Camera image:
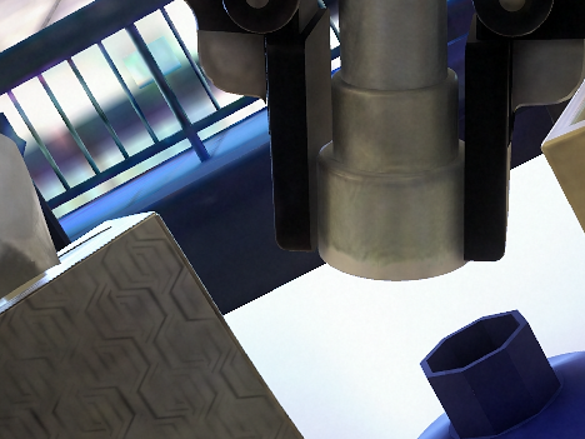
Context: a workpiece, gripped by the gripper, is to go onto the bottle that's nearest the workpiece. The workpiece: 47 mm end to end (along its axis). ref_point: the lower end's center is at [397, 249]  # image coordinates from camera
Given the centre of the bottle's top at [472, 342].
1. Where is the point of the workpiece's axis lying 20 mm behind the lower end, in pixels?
[396, 140]

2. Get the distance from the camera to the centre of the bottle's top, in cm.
24.9 cm

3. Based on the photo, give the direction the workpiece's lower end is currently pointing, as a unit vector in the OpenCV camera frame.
[0.01, 0.90, 0.43]

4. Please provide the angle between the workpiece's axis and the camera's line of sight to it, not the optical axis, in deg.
66.9

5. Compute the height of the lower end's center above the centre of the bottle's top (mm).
23.4

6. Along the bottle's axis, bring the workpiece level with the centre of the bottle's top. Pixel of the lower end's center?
[457, 361]

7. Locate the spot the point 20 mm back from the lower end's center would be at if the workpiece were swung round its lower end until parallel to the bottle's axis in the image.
[343, 149]

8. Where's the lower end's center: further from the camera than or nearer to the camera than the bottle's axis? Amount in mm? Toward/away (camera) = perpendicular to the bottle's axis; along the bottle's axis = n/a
5.4 mm nearer

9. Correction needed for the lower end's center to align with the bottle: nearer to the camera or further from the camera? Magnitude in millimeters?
5.4 mm further

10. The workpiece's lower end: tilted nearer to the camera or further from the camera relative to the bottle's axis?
Further

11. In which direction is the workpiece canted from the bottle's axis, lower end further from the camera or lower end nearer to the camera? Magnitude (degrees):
11.5° further

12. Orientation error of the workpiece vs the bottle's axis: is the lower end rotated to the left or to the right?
Left

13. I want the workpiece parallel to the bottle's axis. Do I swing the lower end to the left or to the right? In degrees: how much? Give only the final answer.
25.8° right
